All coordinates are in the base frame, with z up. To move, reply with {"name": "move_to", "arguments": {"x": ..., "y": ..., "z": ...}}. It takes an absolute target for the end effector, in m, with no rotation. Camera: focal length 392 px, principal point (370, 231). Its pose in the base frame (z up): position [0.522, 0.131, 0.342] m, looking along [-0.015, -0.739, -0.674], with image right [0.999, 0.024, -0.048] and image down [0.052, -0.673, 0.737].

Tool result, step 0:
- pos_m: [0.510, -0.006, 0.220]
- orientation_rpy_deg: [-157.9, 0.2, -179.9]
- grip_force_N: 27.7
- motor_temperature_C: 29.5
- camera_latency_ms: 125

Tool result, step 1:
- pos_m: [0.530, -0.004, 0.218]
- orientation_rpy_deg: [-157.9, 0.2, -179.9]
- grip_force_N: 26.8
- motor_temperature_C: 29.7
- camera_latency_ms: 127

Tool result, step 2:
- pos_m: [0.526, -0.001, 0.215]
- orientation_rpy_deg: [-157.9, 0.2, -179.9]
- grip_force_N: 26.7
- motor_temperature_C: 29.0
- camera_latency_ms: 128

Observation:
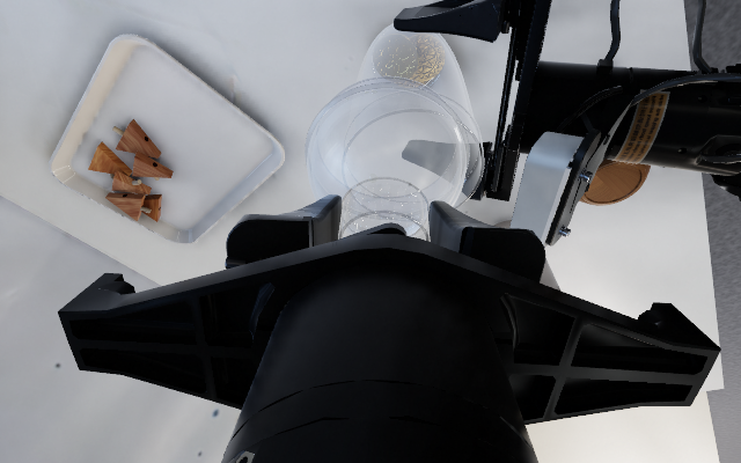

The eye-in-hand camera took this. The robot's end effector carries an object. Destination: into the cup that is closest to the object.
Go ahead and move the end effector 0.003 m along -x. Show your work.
Now at [0.526, -0.001, 0.215]
Move by [-0.003, 0.000, 0.000]
x: 0.526 - 0.003 = 0.523
y: -0.001 + 0.000 = -0.001
z: 0.215 + 0.000 = 0.215
Answer: {"name": "move_to", "arguments": {"x": 0.523, "y": -0.001, "z": 0.215}}
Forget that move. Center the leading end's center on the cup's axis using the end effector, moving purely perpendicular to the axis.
{"name": "move_to", "arguments": {"x": 0.542, "y": -0.022, "z": 0.215}}
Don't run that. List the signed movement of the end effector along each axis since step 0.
[0.016, 0.005, -0.005]
